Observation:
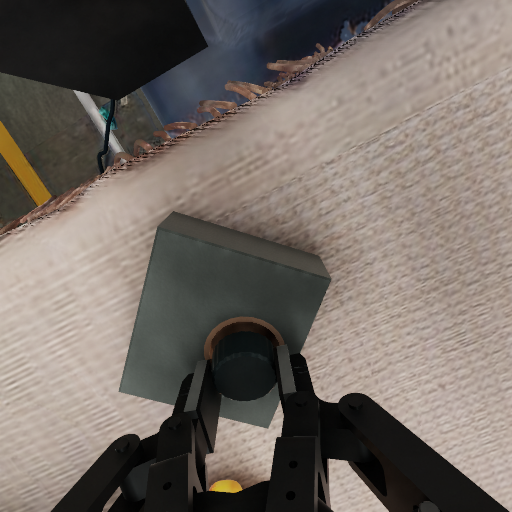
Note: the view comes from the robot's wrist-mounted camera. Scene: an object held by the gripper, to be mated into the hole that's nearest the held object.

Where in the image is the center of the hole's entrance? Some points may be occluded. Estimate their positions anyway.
[244, 352]
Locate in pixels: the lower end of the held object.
[244, 356]
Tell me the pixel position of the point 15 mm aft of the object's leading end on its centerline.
[245, 379]
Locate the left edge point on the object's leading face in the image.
[212, 356]
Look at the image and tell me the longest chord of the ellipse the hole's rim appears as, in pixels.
71 px
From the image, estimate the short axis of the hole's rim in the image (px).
61 px
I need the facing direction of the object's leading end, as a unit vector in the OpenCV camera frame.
[-0.05, -0.46, 0.89]
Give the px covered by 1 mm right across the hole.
2.0
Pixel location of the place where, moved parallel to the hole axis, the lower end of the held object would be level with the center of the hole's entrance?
[244, 352]
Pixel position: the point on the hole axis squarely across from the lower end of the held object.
[244, 356]
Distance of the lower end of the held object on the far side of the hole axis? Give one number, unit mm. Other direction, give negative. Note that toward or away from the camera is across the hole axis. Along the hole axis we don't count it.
0
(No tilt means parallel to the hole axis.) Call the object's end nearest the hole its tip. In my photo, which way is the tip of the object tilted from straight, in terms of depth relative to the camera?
Toward the camera
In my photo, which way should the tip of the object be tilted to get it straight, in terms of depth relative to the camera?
Away from the camera
